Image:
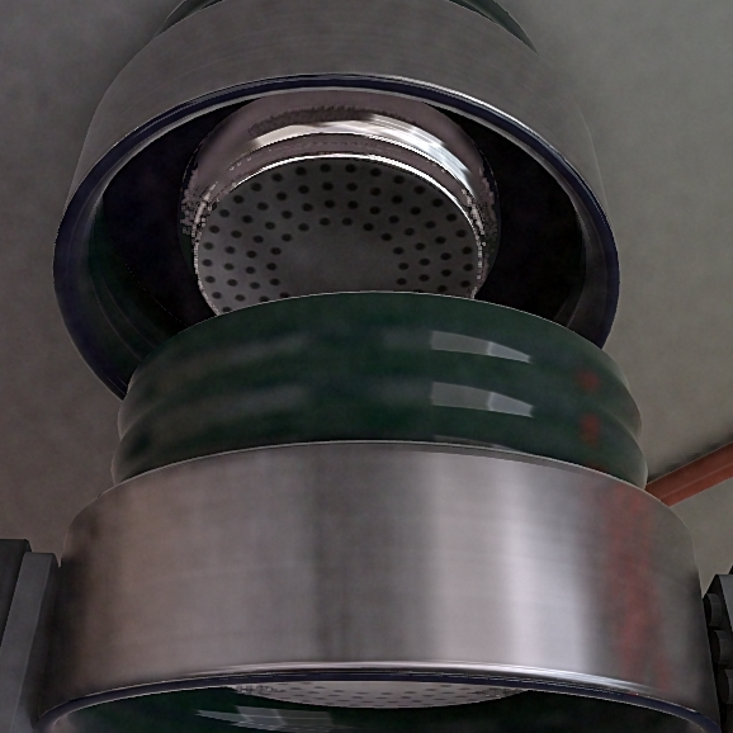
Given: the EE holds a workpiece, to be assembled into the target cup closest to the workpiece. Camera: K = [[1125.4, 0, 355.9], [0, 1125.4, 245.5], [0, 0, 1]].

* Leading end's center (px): [378, 413]
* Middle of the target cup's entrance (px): [336, 309]
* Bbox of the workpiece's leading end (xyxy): [128, 289, 631, 498]
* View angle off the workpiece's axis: 66°
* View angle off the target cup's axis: 46°
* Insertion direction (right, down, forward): [0.01, -0.68, 0.73]
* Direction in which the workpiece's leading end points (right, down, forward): [0.01, -0.84, 0.54]
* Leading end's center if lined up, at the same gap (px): [334, 369]
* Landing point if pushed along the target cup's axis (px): [378, 353]

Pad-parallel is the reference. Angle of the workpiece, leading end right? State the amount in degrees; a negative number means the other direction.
0

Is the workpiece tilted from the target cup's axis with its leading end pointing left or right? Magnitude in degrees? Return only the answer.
0°

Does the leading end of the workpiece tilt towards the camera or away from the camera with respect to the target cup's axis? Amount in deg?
Towards, 15°

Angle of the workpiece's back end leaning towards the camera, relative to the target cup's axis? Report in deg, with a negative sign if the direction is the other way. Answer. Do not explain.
-15

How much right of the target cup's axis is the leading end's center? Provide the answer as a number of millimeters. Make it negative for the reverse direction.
5.2

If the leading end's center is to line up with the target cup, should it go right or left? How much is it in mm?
Left, 5.2 mm

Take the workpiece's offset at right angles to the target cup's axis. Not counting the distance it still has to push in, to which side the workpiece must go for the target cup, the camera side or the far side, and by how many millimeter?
To the camera side, 7.9 mm.

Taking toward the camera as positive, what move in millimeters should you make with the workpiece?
7.9 mm
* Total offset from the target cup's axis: 9.5 mm
